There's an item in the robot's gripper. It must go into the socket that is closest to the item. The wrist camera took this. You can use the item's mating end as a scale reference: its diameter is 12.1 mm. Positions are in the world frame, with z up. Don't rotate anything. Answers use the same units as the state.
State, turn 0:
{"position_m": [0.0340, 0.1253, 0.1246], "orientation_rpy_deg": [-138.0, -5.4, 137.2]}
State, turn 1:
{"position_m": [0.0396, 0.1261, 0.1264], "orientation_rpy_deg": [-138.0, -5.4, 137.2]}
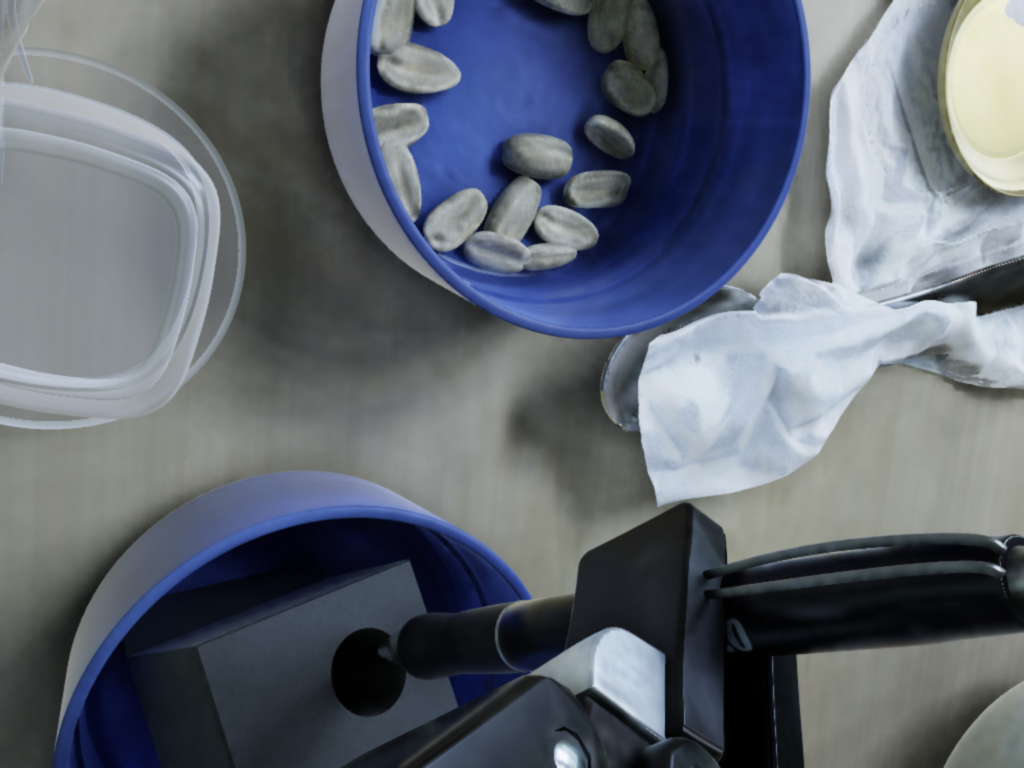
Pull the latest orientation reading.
[-138.0, -5.4, 137.2]
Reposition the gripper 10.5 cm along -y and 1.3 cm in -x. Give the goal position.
[0.0266, 0.0211, 0.1264]
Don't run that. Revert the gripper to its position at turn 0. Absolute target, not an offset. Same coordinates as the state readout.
[0.0340, 0.1253, 0.1246]
